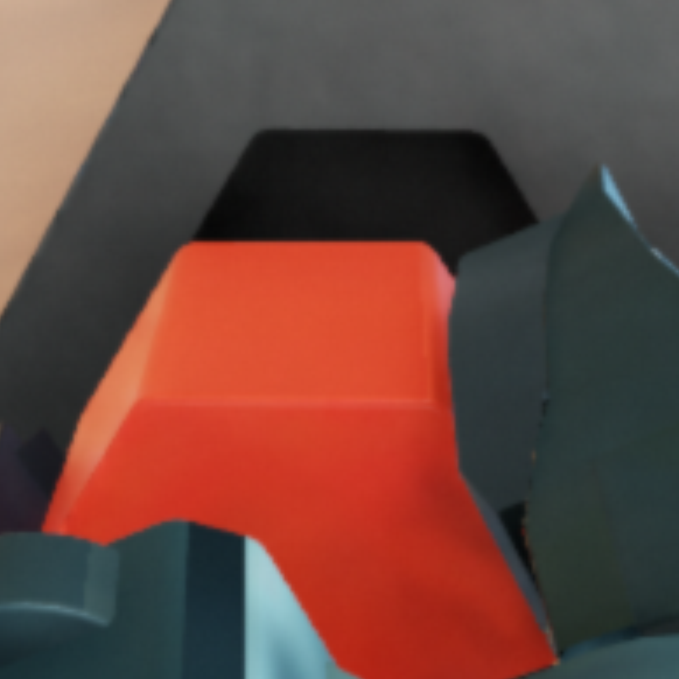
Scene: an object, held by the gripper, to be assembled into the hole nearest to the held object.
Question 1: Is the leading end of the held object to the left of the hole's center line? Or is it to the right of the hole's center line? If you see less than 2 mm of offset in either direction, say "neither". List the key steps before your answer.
Leading end at (309, 427), hole at (370, 310)
Gap along the axis ≈ 17.2 mm
Pushed straight in, it lands at (329, 339)
Its miss has a component of 34.3 px to the left
Scale that way ≈ 12.0 px/mm
Offset = 34.3 / 12.0 = 2.9 mm
So: Left

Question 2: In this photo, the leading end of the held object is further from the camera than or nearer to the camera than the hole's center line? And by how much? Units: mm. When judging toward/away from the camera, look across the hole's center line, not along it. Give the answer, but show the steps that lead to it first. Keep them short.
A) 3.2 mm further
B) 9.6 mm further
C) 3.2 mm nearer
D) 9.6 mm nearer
Leading end at (309, 427), hole at (370, 310)
Gap along the axis ≈ 17.2 mm
Pushed straight in, it lands at (329, 339)
Its miss has a component of 36.0 px further from the camera
Scale that way ≈ 11.08 px/mm
Offset = 36.0 / 11.08 = 3.2 mm
So: A

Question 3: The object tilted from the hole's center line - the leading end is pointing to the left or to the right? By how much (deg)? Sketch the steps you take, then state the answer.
Leading end at (309, 427)
20 mm back along its center line: (299, 564)
If it were straight, that would be at (279, 561)
The difference has a component of 19.8 px to the right
At about 15.43 px/mm, that's 19.8 / 15.43 = 1.3 mm
Its rear end leans asin(1.3 / 20) = 4° that way, so its leading end points to the left
So: Left, 4°

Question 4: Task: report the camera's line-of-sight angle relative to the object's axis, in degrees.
26°

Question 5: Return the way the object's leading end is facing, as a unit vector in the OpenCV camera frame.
[0.11, -0.46, 0.88]

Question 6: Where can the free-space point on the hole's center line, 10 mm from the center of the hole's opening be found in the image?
(361, 358)

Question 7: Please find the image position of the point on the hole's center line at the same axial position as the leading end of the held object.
(354, 396)
